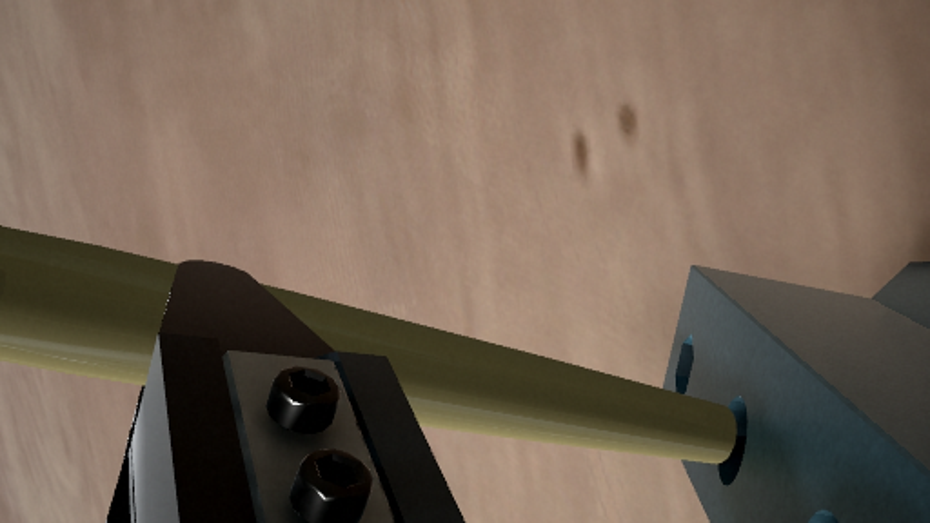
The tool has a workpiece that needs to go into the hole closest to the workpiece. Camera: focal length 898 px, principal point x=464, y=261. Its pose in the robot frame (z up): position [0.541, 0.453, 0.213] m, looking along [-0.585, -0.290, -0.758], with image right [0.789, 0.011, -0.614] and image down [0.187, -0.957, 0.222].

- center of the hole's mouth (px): x=732, y=440
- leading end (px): x=718, y=434
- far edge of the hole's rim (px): x=719, y=437
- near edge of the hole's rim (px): x=745, y=443
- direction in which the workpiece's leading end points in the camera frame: [0.92, 0.22, 0.31]
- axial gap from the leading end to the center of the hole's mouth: 2 mm
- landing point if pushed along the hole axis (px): x=728, y=436
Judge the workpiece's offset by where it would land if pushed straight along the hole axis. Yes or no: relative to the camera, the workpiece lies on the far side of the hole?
Yes
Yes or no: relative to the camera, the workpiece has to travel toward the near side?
Yes
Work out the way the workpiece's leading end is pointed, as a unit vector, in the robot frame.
[0.59, -0.29, -0.75]
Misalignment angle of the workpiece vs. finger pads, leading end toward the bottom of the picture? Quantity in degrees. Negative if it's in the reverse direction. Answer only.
0
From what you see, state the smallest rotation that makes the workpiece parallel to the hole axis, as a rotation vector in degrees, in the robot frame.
[2, -18, 9]
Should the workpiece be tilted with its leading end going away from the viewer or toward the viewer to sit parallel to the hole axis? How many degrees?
toward, 20°
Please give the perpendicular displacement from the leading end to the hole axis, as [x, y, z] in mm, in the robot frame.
[1.1, 0.3, 1.6]
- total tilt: 20°
